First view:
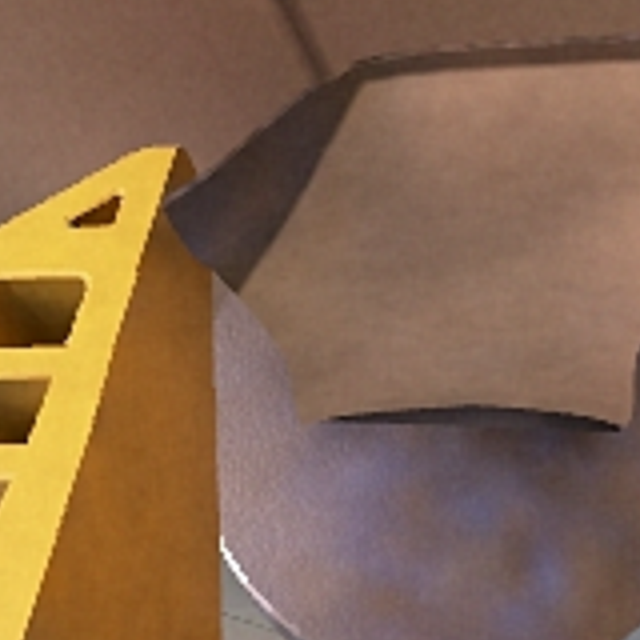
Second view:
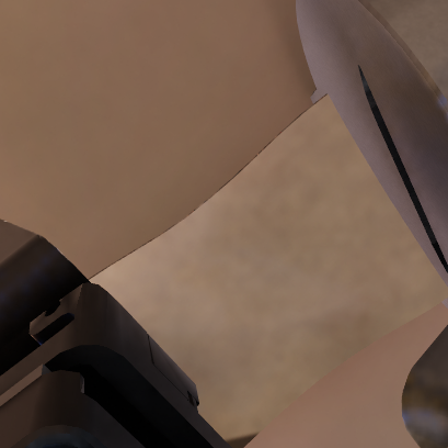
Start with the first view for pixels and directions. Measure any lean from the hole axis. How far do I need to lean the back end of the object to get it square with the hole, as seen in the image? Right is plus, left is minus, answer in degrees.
5°
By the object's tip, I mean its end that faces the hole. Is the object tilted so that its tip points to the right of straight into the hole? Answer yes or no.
yes
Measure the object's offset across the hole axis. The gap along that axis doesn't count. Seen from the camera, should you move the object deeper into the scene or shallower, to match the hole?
Deeper
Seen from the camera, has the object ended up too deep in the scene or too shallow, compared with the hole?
Too shallow
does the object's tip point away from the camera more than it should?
yes
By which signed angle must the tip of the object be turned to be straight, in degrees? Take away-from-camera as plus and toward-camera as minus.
-2°
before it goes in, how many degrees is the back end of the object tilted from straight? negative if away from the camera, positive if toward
+2°
